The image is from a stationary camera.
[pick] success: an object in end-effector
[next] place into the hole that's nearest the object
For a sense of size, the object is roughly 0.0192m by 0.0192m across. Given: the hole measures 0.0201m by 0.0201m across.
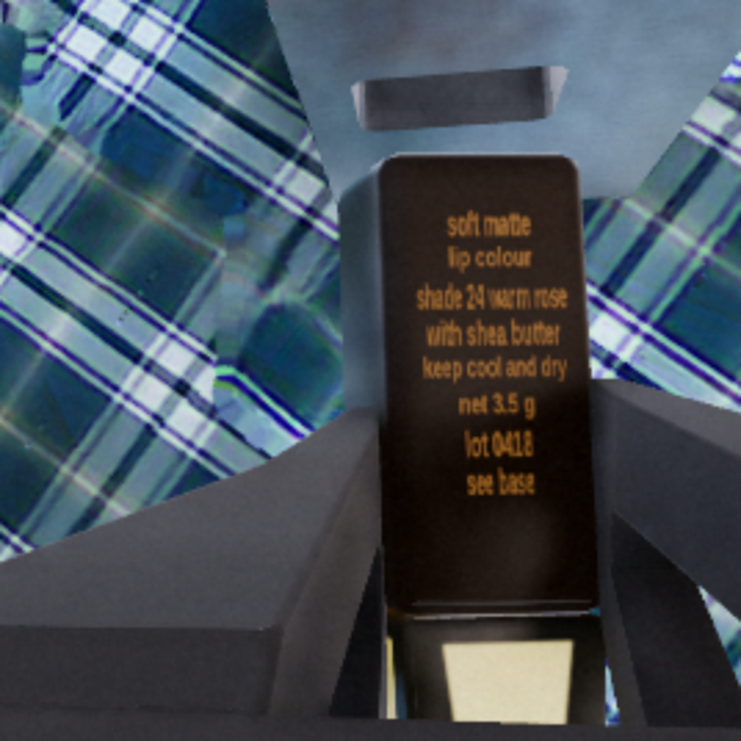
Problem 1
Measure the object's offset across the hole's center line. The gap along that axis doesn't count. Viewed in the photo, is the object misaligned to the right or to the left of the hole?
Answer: Left
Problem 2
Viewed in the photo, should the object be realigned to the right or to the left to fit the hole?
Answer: Right
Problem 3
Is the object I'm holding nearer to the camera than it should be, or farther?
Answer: It's nearer than it should be.
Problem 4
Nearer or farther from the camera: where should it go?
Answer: farther
